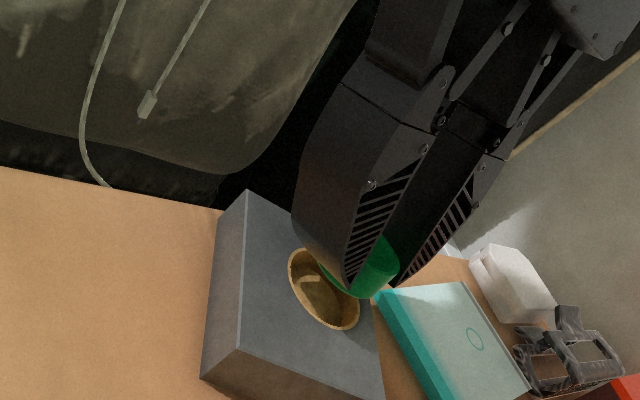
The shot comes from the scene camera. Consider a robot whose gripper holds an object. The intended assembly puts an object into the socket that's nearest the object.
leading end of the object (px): (343, 268)
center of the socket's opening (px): (325, 287)
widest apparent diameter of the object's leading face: 80 px
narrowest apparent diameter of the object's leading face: 37 px
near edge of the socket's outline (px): (304, 303)
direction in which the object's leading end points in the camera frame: [-0.60, 0.68, 0.42]
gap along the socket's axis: 4.7 mm
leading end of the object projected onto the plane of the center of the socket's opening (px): (335, 275)

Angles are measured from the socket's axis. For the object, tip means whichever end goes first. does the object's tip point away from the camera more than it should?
no

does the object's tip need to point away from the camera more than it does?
yes

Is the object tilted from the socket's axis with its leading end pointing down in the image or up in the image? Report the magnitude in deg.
6 degrees down

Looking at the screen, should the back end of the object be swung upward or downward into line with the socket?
downward

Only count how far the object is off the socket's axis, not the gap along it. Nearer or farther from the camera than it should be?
farther

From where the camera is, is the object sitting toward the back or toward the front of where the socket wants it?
back
